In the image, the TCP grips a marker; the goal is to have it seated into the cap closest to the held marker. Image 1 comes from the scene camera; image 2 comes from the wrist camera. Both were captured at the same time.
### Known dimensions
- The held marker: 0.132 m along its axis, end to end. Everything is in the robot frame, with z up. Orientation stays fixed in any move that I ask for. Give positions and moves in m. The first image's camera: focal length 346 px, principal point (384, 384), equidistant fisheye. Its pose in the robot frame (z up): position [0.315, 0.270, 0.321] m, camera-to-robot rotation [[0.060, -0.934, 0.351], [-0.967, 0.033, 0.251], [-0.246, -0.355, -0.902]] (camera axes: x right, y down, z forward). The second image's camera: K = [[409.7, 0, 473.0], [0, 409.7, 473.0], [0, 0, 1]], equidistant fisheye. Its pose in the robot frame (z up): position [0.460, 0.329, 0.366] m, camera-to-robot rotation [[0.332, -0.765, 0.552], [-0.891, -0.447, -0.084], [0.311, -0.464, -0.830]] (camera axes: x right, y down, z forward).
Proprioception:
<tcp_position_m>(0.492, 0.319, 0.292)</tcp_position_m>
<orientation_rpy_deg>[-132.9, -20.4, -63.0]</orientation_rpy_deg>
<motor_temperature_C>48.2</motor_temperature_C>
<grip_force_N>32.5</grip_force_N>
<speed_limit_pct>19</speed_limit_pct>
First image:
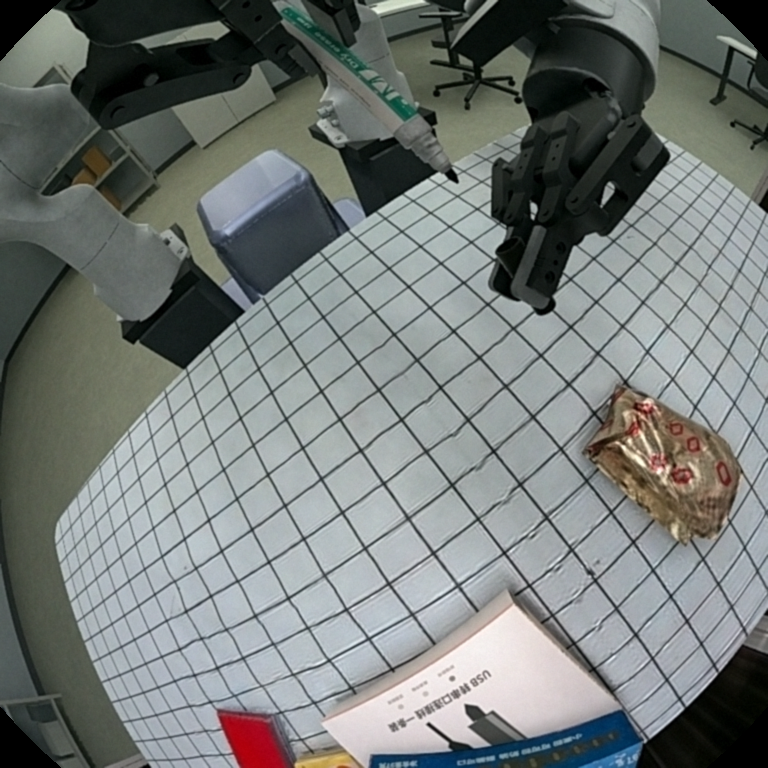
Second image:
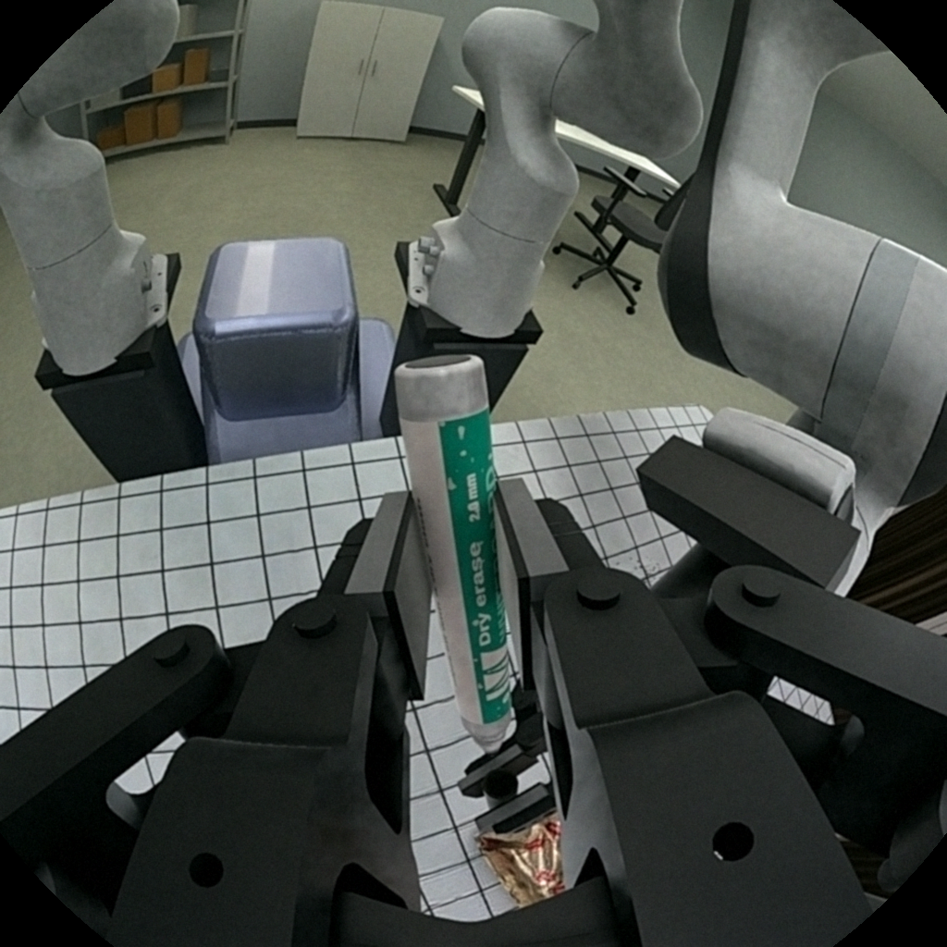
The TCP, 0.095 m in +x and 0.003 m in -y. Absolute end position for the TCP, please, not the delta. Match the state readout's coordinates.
(0.587, 0.316, 0.292)
